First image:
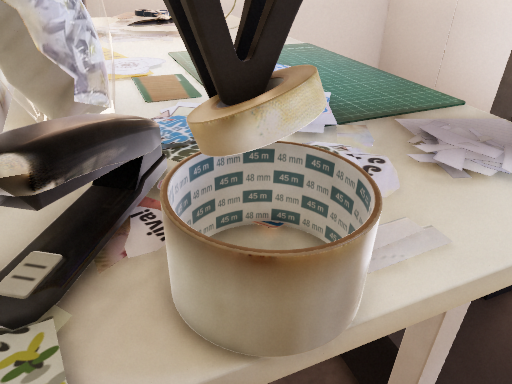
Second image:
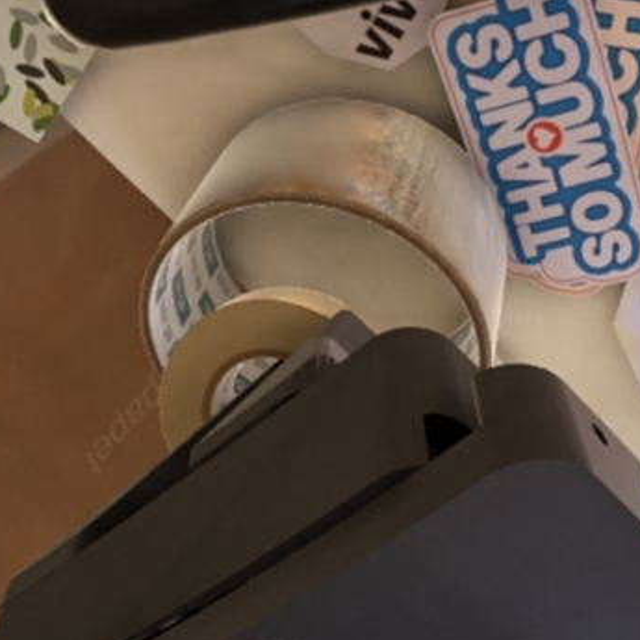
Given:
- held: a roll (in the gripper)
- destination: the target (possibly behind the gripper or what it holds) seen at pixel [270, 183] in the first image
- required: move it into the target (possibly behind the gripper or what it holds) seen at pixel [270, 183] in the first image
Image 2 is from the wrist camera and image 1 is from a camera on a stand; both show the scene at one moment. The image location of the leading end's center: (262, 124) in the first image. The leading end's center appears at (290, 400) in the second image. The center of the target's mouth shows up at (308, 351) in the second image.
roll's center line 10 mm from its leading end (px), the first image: (251, 98)
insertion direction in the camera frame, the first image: [-0.02, 0.85, 0.52]
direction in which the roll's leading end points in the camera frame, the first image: [0.36, 0.84, 0.41]
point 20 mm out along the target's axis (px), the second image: (285, 410)
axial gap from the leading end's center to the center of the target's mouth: 21.9 mm
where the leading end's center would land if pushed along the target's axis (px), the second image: (316, 335)
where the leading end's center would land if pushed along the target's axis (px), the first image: (260, 179)

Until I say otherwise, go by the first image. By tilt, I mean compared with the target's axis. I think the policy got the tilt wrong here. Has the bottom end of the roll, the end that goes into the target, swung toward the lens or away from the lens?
toward

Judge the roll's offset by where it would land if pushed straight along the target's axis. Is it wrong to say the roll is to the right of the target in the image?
Yes

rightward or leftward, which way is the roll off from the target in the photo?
leftward

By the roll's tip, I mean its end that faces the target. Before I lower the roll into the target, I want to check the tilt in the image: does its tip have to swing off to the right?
No

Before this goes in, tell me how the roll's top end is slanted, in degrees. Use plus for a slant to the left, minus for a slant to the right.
+23°

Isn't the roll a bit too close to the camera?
No

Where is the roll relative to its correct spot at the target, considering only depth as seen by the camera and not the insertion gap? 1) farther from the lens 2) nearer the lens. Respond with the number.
1

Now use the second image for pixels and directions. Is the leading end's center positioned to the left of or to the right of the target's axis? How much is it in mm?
right, 0.3 mm

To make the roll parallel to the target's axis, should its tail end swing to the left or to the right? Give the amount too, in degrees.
right, 10 degrees

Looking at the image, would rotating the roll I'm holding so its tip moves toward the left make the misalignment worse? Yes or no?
No
